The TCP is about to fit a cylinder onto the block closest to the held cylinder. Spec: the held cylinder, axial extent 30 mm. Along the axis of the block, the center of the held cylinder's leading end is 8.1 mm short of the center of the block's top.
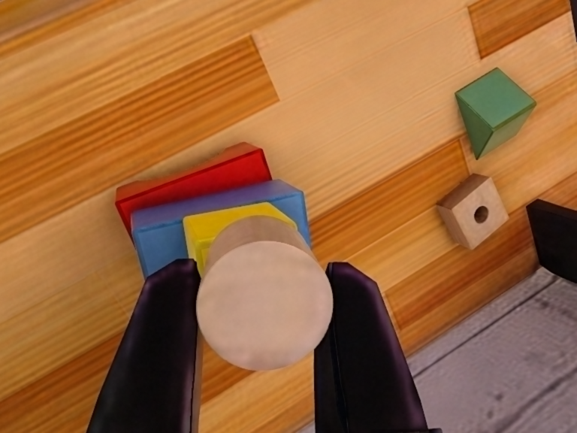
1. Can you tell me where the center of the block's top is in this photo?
(253, 279)
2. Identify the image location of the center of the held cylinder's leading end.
(259, 266)
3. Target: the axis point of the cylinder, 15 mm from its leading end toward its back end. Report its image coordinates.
(262, 284)
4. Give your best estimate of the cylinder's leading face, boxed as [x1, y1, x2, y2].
[206, 214, 311, 315]
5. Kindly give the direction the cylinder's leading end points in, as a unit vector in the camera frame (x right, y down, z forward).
[-0.11, -0.18, 0.98]
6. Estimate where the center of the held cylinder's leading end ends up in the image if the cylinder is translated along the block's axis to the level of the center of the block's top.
(251, 256)
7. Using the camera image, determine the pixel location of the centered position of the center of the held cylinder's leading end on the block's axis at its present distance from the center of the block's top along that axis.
(261, 290)
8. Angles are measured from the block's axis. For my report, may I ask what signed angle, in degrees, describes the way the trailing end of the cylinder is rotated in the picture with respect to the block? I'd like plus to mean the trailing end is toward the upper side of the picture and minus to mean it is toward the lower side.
+5°
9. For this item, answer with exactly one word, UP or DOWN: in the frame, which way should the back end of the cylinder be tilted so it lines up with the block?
DOWN
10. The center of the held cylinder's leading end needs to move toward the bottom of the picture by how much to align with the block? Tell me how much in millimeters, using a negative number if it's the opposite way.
+7.0
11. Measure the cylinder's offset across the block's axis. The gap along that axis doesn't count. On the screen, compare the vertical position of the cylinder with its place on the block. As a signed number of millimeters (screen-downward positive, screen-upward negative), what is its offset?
-7.0 mm
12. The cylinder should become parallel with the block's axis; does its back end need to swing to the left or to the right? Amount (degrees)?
13 deg right
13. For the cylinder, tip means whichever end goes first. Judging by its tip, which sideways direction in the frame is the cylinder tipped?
Right
